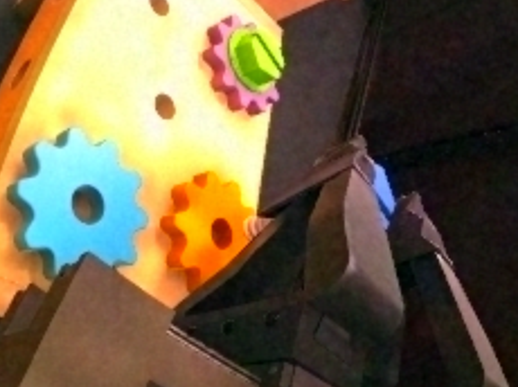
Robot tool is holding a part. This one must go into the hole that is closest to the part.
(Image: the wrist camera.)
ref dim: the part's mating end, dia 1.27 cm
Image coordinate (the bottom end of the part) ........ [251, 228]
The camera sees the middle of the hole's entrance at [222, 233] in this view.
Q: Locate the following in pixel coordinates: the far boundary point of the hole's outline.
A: [232, 231]
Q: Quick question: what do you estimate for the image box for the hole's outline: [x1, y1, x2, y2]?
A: [210, 217, 232, 249]
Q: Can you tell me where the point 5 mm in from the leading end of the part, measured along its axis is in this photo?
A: [259, 226]
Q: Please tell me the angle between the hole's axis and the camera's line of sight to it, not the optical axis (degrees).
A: 48°
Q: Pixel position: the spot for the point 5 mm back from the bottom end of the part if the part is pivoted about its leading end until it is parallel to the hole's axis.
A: [261, 227]
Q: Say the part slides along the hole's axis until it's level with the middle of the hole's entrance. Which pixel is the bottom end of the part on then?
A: [222, 234]
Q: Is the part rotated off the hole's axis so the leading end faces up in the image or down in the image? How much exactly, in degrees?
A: down, 4°
